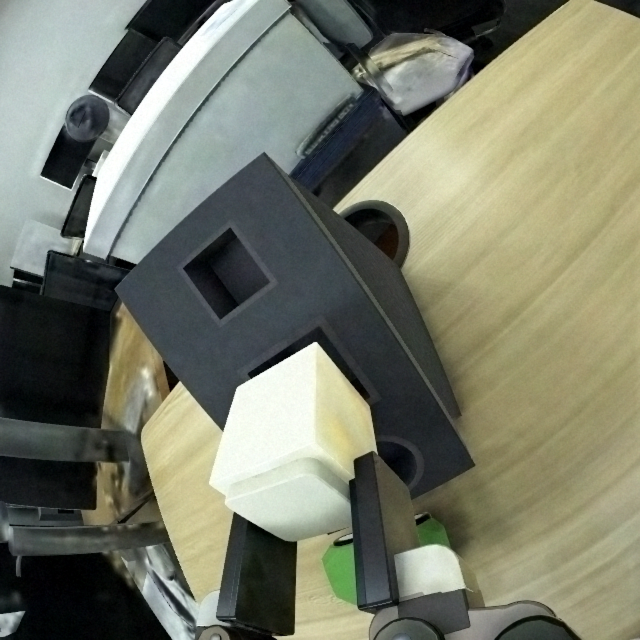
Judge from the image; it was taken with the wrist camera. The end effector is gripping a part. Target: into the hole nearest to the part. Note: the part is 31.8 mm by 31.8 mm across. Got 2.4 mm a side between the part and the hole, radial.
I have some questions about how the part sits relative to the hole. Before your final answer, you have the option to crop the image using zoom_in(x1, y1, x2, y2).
zoom_in(170, 240, 490, 560)
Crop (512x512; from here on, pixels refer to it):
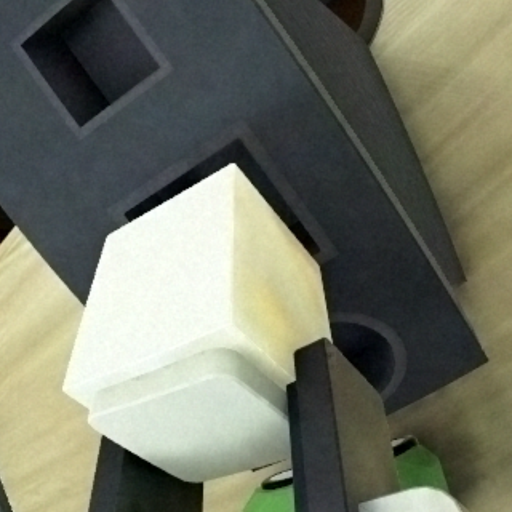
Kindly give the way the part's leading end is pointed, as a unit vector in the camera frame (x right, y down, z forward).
[0.00, -0.47, 0.88]
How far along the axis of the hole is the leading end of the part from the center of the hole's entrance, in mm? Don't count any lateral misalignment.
24.7 mm
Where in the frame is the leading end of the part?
(214, 252)
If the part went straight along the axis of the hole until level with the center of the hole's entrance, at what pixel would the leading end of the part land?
(226, 205)
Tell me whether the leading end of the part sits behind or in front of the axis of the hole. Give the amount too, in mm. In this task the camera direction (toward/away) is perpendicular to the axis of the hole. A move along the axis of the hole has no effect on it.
8.0 mm in front
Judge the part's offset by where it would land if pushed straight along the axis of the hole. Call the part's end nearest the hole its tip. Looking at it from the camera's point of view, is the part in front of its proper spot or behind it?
front
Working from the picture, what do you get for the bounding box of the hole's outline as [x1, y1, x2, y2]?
[123, 137, 321, 314]
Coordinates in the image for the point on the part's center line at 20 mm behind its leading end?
(210, 326)
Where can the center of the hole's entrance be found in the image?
(221, 233)
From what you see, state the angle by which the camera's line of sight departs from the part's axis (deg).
42
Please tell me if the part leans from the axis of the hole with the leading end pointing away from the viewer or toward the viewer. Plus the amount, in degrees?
12° toward
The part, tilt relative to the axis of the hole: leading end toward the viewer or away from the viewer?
toward
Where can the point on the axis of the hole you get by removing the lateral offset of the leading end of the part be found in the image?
(210, 285)
